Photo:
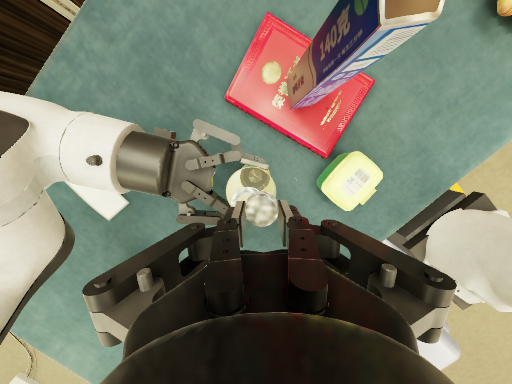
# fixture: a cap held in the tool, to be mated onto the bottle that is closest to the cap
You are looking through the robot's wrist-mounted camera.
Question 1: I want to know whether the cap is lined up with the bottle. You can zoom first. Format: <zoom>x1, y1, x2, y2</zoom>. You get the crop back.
<zoom>210, 150, 310, 250</zoom>
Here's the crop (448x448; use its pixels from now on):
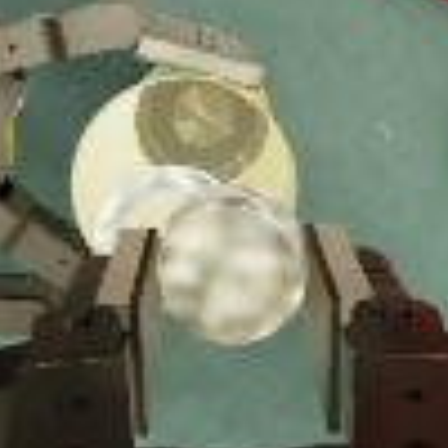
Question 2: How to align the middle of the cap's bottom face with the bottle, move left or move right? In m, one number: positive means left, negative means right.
0.0128
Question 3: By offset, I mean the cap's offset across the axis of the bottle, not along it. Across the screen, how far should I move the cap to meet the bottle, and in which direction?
12.8 mm to the left
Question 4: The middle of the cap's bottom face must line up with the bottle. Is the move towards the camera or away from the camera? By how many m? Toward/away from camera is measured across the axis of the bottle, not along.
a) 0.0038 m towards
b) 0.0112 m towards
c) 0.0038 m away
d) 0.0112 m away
c
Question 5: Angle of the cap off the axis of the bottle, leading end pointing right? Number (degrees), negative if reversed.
0
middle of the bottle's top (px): [166, 253]
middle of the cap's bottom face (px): [231, 255]
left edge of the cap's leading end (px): [158, 247]
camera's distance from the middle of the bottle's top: 17.4 cm
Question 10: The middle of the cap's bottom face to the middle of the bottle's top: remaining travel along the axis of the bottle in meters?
Hard to tell from this far: about 0.0000 to 0.0110 m. A closer look would settle it.
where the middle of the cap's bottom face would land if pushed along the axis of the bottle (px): [231, 242]
